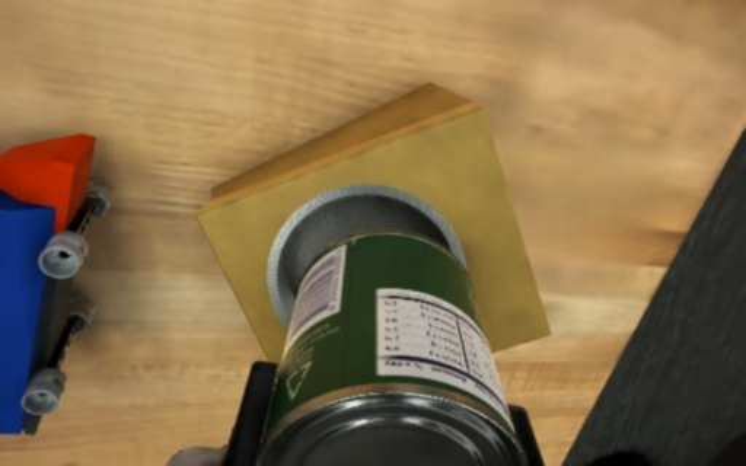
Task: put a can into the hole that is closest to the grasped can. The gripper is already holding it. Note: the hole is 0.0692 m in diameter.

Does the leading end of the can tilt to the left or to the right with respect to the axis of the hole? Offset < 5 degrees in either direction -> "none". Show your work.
Leading end at x=384, y=306
50 mm back along its center line: x=387, y=411
If it were straight, that would be at x=386, y=388
The difference has a component of 2.6 px to the right
At about 3.55 px/mm, that's 2.6 / 3.55 = 0.7 mm
Its back end leans asin(0.7 / 50) = 1° that way, so its leading end points to the left
Answer: none

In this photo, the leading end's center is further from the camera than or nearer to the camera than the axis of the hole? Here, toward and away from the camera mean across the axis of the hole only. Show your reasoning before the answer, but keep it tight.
Leading end at x=384, y=306, hole at x=366, y=281
Gap along the axis ≈ 8.2 mm
Pushed straight in, it lands at x=384, y=297
Its miss has a component of 15.0 px further from the camera
Scale that way ≈ 2.36 px/mm
Offset = 15.0 / 2.36 = 6.4 mm
Answer: further

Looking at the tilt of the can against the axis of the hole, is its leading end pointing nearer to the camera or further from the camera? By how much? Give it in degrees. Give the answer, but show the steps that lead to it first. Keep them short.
If it were straight, the can would be seen about 27° from end-on
It's seen about 36° from end-on
Its back end leans 36 - 27 = 9° further from the camera, so its leading end points nearer to the camera
Answer: nearer, 9 degrees
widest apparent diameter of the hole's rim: 180 px
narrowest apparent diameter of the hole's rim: 164 px
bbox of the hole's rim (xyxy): [277, 194, 456, 359]
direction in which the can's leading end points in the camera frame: [0.00, -0.47, 0.88]
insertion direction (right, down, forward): [0.02, -0.31, 0.95]
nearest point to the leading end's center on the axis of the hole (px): x=366, y=290
